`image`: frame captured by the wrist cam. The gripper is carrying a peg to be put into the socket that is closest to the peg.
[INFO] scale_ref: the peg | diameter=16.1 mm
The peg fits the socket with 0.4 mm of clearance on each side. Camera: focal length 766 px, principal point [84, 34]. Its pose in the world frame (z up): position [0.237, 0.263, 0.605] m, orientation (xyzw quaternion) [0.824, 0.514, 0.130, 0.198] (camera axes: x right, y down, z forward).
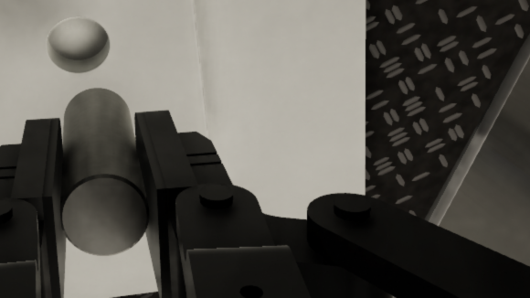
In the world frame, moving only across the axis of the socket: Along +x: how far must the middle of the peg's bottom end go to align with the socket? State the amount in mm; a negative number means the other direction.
-5
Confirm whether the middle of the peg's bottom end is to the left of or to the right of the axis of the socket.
right
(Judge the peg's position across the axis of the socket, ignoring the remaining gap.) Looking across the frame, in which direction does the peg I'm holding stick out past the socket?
To the right.
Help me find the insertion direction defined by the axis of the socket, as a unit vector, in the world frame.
[0.00, 0.00, -1.00]
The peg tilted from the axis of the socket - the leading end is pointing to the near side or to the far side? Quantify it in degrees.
13.1° to the far side
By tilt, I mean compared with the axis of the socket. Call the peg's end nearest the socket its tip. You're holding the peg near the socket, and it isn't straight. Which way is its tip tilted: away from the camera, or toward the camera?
away
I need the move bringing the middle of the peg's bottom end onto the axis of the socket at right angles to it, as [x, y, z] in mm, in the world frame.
[-5.3, -2.5, 0.0]
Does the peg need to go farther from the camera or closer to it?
Closer to the camera, by 4 mm.
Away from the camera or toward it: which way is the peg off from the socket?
away
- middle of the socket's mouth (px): [77, 45]
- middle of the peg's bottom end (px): [97, 119]
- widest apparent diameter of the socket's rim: 63 px
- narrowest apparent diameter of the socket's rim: 55 px
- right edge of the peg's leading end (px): [130, 118]
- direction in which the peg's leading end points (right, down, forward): [-0.01, -0.25, 0.97]
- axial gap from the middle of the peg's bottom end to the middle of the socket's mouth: 31 mm
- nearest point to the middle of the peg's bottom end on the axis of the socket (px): [78, 106]
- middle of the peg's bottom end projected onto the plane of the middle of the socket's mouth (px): [94, 57]
